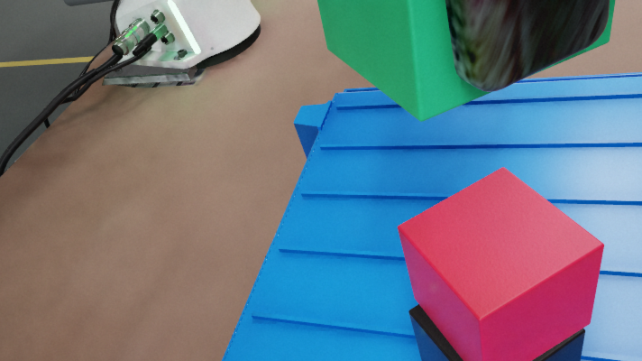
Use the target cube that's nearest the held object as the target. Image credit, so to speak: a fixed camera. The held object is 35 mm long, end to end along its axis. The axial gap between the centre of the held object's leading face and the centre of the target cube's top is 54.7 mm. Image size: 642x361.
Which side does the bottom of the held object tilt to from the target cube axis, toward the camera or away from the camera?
Toward

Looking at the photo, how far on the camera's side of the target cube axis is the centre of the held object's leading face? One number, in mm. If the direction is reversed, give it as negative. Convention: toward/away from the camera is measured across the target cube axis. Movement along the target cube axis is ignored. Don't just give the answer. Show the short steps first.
Bottom at (453, 47), target cube at (493, 234)
Gap along the axis ≈ 54.7 mm
Pushed straight on, it lands at (471, 239)
Its miss has a component of 4.7 px toward the camera
Scale that way ≈ 3.11 px/mm
Offset = 4.7 / 3.11 = 1.5 mm
=> 1.5

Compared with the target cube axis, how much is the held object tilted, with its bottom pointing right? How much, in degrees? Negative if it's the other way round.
-2

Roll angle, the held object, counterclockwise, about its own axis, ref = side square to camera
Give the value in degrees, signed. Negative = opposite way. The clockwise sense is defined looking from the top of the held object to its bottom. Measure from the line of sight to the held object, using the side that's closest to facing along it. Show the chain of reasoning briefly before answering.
Across its bottom, its midline runs from (366, 81) to (534, 14)
Square to the camera, that would run from (357, 58) to (559, 34)
So it's rolled about 33° counterclockwise
=> 33

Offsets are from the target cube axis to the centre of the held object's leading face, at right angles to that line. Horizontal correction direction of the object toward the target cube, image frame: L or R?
R
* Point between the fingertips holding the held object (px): (446, 28)
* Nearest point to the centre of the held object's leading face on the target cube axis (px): (483, 38)
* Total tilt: 6 degrees
